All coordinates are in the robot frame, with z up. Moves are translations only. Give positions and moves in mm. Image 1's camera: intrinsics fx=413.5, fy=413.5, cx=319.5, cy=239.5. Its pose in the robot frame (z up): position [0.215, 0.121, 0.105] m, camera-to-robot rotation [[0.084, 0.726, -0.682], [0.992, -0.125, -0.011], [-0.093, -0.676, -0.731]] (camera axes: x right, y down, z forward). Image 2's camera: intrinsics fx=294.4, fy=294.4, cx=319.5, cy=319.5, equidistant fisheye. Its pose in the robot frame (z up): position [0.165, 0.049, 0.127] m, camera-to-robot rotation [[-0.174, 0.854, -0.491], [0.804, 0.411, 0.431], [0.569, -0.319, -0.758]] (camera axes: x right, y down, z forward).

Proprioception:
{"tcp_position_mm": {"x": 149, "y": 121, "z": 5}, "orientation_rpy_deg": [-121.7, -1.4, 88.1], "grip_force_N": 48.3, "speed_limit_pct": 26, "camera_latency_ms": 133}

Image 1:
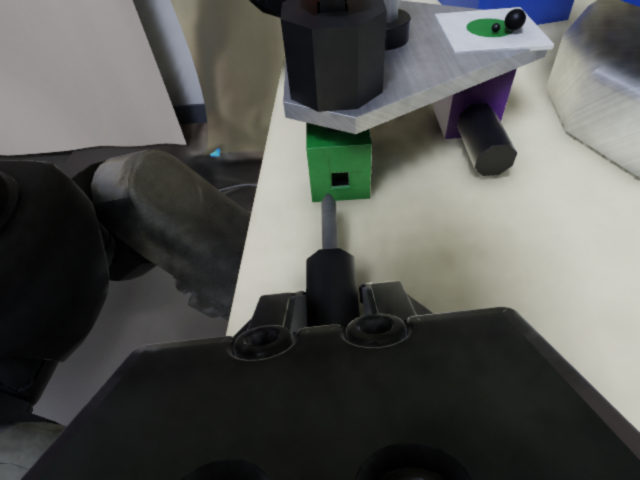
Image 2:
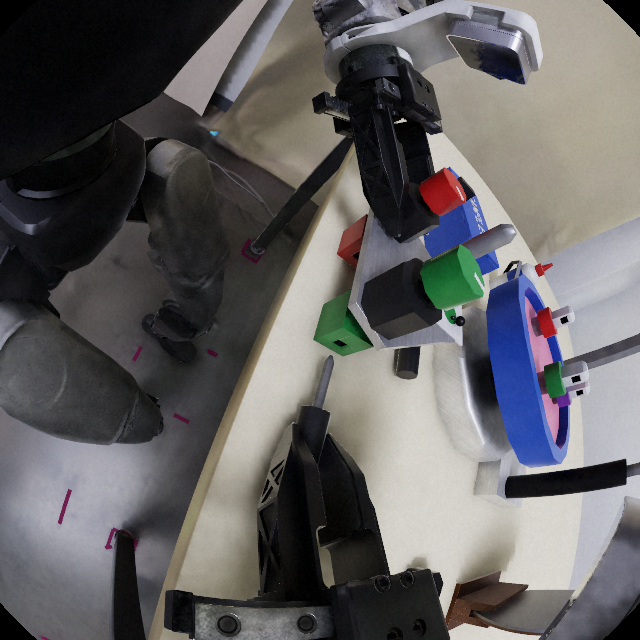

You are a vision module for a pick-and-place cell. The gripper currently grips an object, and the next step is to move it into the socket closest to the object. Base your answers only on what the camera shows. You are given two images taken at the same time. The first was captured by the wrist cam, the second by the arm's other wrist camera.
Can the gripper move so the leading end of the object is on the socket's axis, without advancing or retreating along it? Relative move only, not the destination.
{"x": 0, "y": 4, "z": -2}
